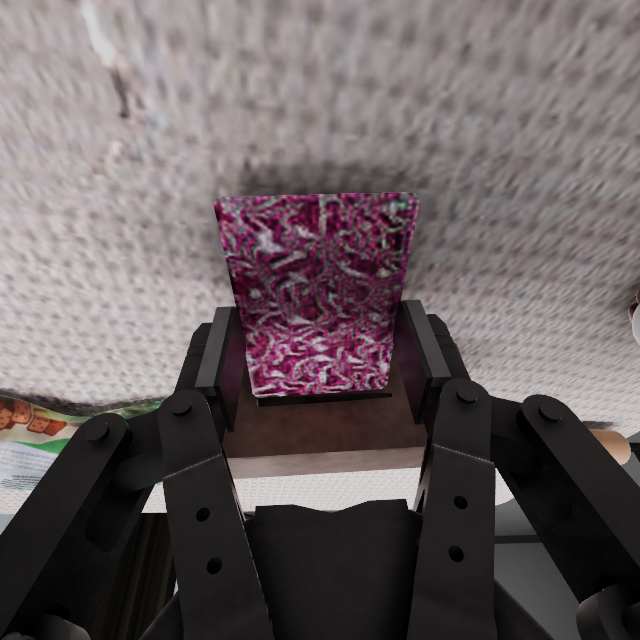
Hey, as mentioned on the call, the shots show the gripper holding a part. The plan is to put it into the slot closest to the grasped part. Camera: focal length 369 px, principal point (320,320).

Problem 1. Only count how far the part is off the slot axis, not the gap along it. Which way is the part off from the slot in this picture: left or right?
left
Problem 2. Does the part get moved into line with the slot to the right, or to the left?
right
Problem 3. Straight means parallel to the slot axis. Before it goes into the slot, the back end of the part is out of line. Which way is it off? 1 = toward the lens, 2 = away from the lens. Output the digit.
2
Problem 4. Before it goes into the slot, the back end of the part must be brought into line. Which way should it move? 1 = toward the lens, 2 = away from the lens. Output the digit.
1
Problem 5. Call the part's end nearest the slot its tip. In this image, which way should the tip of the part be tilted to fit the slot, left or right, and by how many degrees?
Left, 3 degrees
